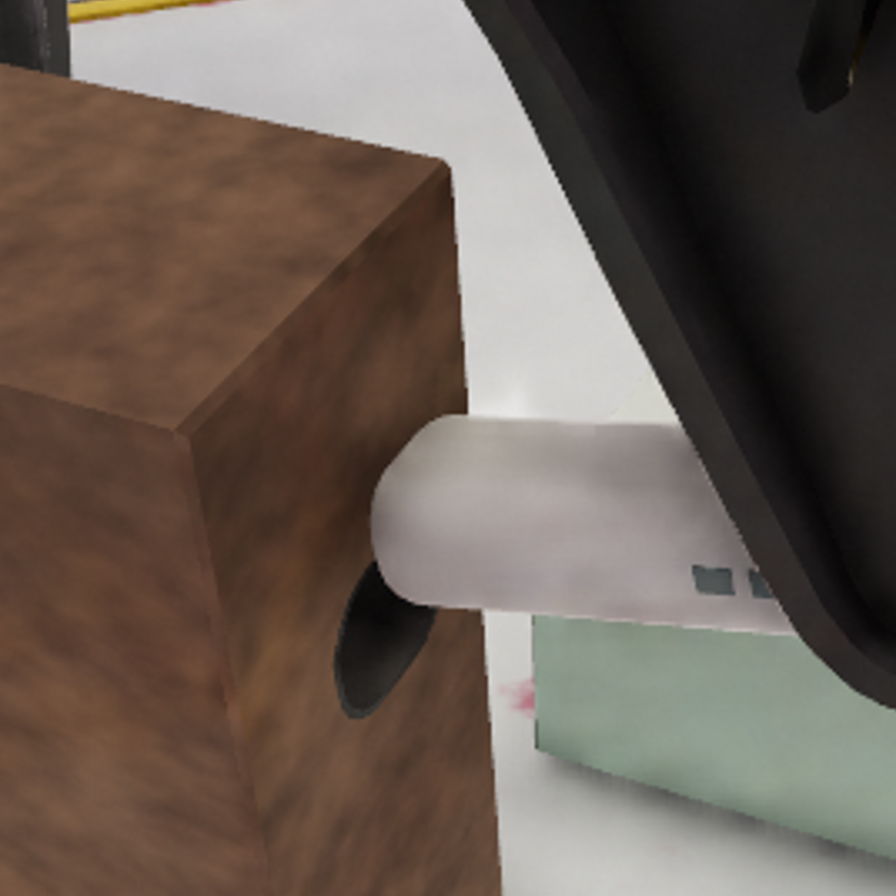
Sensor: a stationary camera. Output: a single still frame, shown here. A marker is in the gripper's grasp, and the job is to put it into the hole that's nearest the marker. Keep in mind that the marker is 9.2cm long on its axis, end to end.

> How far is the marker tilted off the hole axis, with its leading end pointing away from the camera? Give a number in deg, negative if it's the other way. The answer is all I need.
10
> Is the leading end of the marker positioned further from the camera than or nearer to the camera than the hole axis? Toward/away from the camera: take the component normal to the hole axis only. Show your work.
Leading end at (417, 508), hole at (392, 615)
Gap along the axis ≈ 2.5 mm
Pushed straight in, it lands at (384, 499)
Its miss has a component of 38.6 px nearer to the camera
Scale that way ≈ 6.23 px/mm
Offset = 38.6 / 6.23 = 6.2 mm
Answer: Nearer
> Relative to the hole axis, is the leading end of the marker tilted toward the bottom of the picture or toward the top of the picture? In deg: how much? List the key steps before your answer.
Leading end at (417, 508)
10 mm back along its center line: (552, 516)
If it were straight, that would be at (558, 546)
The difference has a component of 26.6 px toward the top of the picture
At about 15.88 px/mm, that's 26.6 / 15.88 = 1.7 mm
Its back end leans asin(1.7 / 10) = 10° that way, so its leading end points toward the bottom of the picture
Answer: 10 degrees down
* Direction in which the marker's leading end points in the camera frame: [-0.90, -0.09, 0.43]
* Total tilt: 14 degrees
